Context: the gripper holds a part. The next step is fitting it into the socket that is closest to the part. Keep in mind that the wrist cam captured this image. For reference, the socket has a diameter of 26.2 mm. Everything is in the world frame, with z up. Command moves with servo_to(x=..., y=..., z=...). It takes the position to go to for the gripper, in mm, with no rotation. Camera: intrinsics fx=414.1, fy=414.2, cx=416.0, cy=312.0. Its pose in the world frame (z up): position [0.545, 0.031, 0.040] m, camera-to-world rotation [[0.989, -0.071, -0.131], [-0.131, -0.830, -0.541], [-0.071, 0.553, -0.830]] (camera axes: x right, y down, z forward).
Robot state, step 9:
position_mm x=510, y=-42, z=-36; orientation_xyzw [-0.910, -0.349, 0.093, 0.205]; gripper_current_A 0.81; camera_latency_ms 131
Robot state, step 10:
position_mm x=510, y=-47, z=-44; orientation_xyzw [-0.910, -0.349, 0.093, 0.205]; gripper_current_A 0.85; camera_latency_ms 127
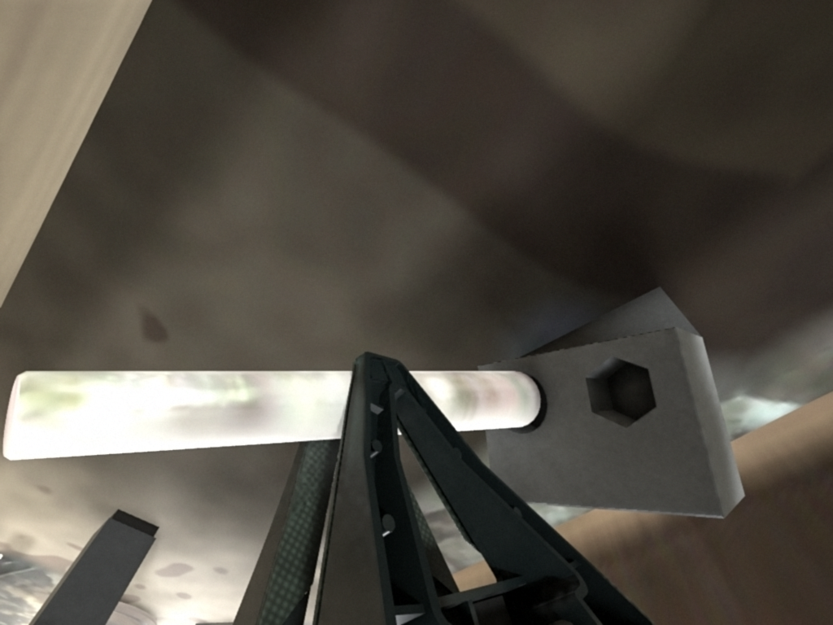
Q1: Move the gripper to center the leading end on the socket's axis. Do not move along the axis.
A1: servo_to(x=510, y=-48, z=-43)
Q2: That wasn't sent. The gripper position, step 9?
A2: x=510, y=-42, z=-36
